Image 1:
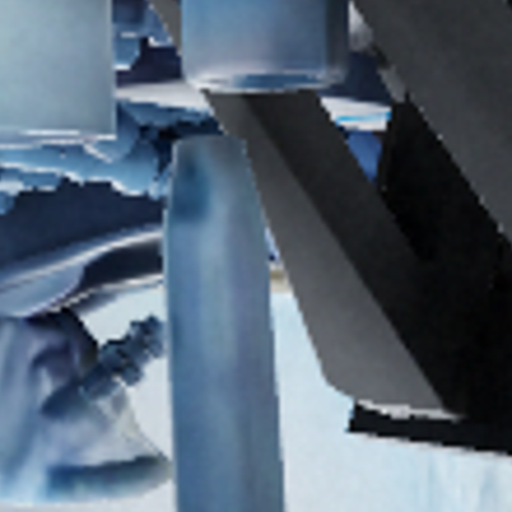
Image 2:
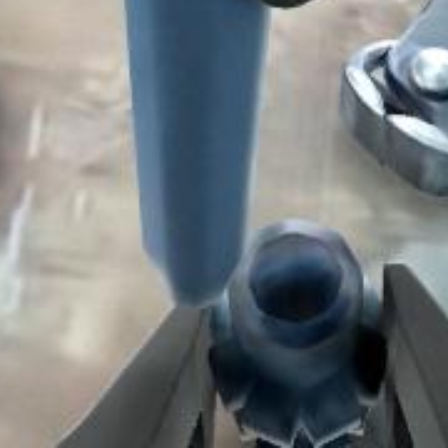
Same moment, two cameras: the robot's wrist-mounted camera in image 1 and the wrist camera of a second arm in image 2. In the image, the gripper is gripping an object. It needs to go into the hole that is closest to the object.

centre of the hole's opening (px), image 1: [266, 81]
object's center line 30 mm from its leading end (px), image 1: [227, 451]
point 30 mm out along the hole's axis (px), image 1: [276, 412]
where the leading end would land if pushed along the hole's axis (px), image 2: [199, 298]
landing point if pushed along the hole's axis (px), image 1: [207, 94]

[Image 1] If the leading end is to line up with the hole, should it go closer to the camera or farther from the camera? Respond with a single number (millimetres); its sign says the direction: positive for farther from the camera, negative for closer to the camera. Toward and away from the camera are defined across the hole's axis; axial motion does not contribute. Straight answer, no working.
-9
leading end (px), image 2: [195, 279]

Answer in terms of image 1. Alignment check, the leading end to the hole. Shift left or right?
right

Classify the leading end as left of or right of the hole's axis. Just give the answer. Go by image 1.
left
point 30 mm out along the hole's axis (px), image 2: [289, 117]
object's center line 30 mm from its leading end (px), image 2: [197, 92]
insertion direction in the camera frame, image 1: [-0.03, -1.00, 0.04]
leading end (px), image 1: [208, 141]

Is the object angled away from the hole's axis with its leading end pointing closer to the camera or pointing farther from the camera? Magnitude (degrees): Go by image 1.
farther, 6.5°
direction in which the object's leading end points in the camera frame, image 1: [-0.06, -0.99, 0.16]
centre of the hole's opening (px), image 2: [295, 276]

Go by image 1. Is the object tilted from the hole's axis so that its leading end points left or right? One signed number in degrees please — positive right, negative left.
-1.9

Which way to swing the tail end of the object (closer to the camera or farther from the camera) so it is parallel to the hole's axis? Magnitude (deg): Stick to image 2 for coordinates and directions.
closer, 2.3°
